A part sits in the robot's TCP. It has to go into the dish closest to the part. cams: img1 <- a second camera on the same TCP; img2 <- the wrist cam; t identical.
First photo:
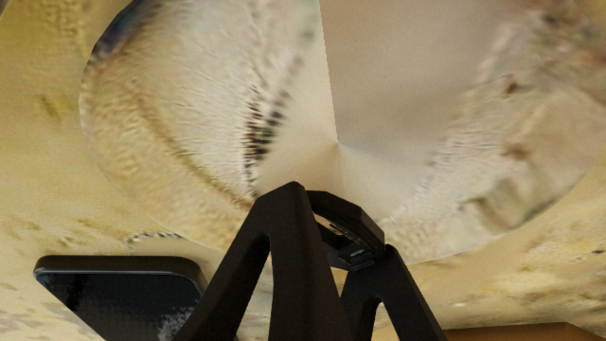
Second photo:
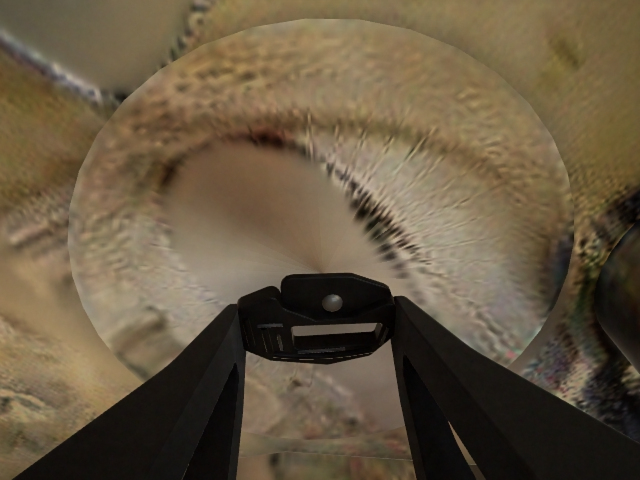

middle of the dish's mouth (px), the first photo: (340, 161)
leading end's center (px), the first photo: (326, 224)
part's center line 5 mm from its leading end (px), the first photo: (325, 240)
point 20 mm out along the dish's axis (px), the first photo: (340, 220)
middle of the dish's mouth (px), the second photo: (321, 289)
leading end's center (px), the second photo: (317, 314)
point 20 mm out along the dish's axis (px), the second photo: (325, 337)
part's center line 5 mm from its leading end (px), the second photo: (318, 327)
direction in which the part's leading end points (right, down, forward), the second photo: [-0.05, -0.54, 0.84]
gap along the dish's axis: 18 mm
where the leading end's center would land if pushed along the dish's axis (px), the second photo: (314, 272)
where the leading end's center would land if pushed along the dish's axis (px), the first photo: (327, 172)

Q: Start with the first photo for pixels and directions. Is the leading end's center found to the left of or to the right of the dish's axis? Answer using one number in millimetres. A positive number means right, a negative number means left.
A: -4

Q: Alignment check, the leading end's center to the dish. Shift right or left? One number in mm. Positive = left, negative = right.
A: -4

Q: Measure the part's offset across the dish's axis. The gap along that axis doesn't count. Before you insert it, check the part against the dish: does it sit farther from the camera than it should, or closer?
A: Farther

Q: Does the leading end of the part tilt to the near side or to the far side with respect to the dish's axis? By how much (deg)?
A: 0°
